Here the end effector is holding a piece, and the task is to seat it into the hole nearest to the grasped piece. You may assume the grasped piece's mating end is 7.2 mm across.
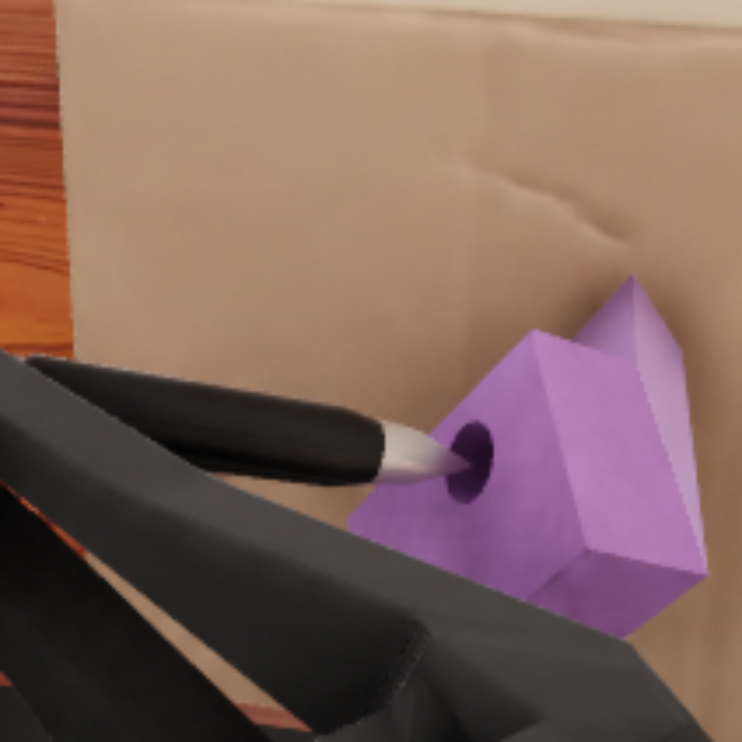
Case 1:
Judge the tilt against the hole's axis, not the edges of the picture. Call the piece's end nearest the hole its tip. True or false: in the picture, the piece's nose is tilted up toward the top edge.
True
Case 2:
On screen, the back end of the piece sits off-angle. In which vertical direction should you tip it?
Up
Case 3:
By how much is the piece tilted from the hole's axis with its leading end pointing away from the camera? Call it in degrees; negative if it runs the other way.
-3
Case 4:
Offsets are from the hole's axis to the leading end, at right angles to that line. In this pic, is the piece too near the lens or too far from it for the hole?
Too near
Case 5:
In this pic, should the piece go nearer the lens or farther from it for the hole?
Farther
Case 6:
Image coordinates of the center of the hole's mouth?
(469, 462)
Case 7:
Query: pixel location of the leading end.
(474, 466)
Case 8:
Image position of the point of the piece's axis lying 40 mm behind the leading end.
(174, 422)
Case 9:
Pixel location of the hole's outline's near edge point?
(491, 468)
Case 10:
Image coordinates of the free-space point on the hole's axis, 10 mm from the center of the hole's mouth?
(405, 446)
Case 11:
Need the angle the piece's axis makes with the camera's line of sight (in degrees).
60°
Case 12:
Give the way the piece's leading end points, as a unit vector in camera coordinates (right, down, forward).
[0.87, 0.25, 0.44]
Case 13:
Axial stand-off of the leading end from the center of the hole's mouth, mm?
2 mm
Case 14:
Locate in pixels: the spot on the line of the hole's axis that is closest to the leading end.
(459, 459)
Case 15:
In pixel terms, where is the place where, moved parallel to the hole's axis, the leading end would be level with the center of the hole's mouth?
(484, 468)
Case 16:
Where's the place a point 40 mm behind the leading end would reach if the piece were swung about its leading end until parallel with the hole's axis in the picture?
(187, 394)
